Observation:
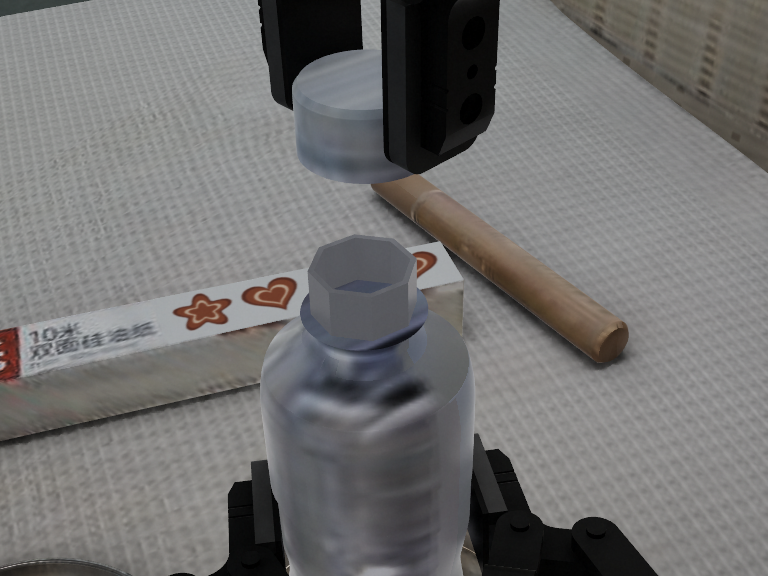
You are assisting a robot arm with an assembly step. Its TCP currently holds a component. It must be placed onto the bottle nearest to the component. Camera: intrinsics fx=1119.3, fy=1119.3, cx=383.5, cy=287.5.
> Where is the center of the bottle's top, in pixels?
(362, 264)

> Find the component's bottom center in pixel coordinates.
(367, 147)

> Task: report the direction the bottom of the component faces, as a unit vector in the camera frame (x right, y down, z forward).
[0.02, 0.81, 0.59]

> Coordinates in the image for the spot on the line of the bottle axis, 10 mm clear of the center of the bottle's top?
(361, 229)

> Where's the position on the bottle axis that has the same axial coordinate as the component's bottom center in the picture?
(357, 149)

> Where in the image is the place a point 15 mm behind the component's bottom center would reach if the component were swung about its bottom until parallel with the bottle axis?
(365, 85)

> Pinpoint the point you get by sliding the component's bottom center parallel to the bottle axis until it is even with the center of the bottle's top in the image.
(371, 262)

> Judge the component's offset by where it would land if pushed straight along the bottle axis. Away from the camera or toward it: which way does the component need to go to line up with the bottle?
toward
